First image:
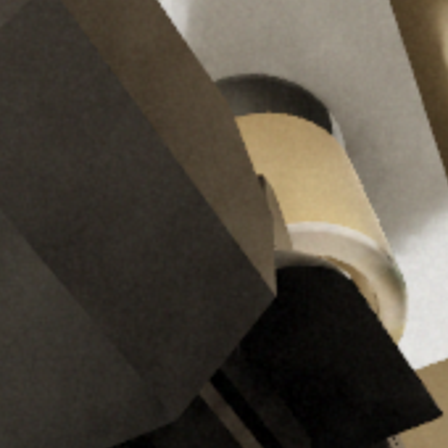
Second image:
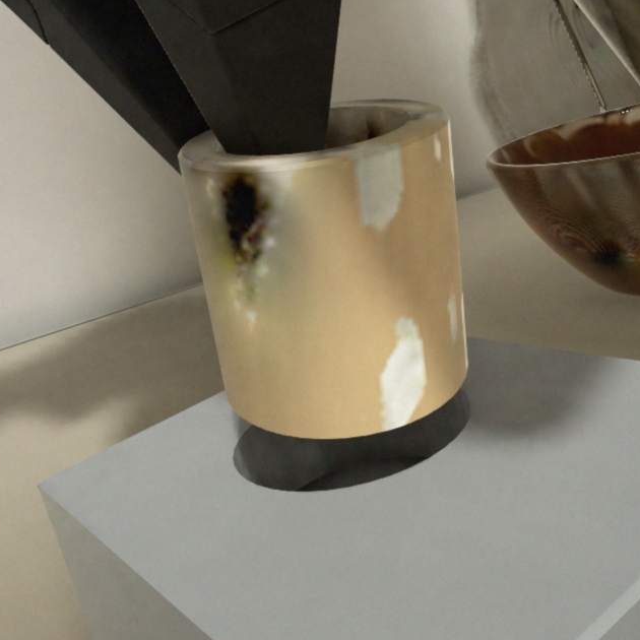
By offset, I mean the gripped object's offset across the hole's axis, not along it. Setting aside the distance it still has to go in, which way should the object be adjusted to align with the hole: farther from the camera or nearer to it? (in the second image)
Farther

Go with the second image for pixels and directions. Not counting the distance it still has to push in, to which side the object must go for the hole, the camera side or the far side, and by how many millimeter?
To the far side, 2 mm.

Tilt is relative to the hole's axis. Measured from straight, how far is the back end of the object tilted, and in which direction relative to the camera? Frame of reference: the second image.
9°, toward the camera

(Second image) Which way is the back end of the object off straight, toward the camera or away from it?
Toward the camera, by 9°.

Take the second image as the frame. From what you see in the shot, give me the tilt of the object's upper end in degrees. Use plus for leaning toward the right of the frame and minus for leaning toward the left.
6°

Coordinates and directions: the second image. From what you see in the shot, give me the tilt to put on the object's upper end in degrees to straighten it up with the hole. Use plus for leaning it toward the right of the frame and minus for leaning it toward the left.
-6°

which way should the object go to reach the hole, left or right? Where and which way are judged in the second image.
left

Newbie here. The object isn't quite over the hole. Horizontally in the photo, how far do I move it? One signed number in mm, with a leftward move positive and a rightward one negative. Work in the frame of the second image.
+2 mm

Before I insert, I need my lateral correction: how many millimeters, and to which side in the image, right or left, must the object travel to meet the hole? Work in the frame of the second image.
2 mm, left
